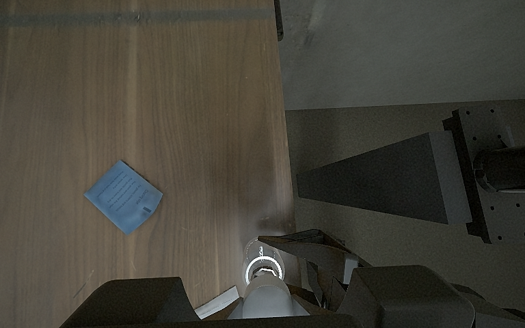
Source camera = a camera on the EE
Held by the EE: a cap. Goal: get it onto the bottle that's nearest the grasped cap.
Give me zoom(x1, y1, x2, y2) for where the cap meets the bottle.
zoom(220, 228, 320, 328)
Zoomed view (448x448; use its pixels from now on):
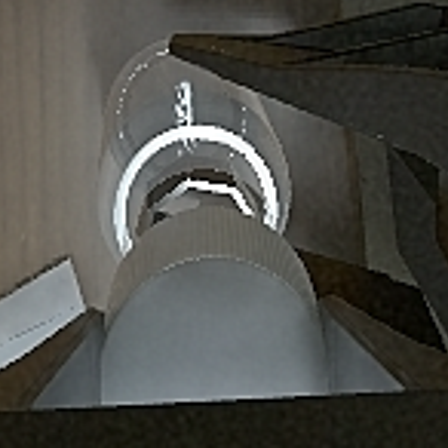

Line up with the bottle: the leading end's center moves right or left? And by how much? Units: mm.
left, 0.1 mm

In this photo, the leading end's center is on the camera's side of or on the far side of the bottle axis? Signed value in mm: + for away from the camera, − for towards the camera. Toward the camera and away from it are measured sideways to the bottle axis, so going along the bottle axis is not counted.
-0.1

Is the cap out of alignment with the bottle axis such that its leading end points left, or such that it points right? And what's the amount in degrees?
right, 2.8°

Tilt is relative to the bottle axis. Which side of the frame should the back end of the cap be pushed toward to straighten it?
Right
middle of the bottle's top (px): (200, 246)
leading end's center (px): (211, 320)
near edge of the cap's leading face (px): (196, 206)
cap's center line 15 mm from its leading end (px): (214, 376)
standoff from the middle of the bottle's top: 25.4 mm
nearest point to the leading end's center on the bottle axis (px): (210, 320)
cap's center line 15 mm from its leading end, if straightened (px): (219, 378)
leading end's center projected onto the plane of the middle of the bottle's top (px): (201, 245)
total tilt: 3.2°
